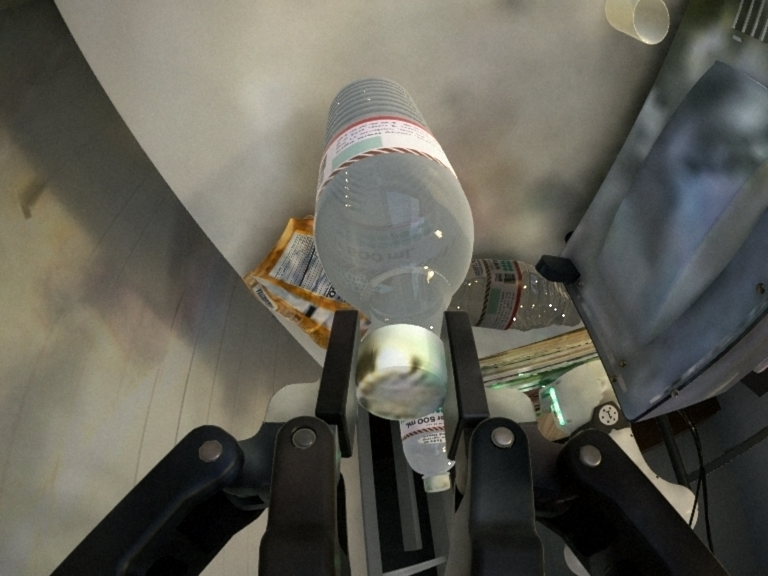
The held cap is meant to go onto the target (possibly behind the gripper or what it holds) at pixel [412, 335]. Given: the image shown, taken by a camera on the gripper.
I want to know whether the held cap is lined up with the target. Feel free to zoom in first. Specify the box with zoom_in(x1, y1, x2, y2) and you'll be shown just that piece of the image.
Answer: zoom_in(270, 250, 480, 460)
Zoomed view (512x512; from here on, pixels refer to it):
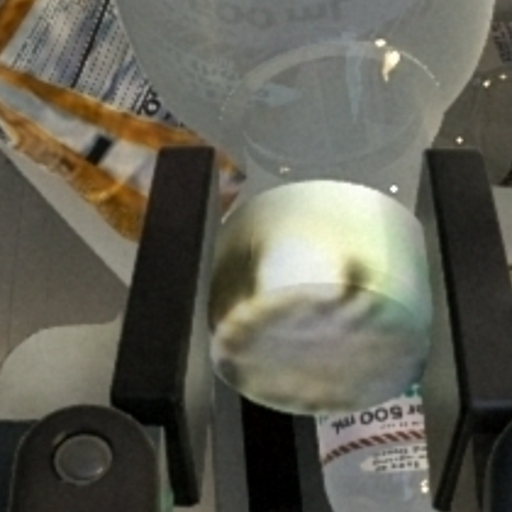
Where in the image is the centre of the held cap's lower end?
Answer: [321, 265]
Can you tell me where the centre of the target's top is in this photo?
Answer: [346, 207]
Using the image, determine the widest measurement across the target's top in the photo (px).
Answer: 196
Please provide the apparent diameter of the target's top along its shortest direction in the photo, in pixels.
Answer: 108
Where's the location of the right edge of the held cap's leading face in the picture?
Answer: [432, 255]
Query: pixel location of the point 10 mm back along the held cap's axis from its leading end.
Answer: [320, 327]
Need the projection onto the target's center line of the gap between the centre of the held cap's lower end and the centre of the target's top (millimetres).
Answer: 6.0
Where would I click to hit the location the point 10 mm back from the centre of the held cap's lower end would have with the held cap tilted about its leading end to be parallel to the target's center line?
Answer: [331, 338]
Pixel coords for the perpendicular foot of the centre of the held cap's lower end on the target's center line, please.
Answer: [353, 249]
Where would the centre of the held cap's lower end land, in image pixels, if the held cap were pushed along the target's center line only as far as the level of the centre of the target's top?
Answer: [315, 224]
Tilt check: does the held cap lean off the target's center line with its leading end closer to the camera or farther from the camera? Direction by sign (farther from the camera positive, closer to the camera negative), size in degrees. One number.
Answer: +14
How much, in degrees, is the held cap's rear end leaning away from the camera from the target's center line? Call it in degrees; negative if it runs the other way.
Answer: -14
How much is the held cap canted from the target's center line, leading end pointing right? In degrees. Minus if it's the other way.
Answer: +6
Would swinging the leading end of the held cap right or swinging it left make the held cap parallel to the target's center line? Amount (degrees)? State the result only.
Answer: 6 degrees left
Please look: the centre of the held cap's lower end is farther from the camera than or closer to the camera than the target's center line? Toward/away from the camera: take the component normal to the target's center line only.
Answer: farther
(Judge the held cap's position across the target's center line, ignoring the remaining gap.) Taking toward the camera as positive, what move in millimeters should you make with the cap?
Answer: 2.6 mm
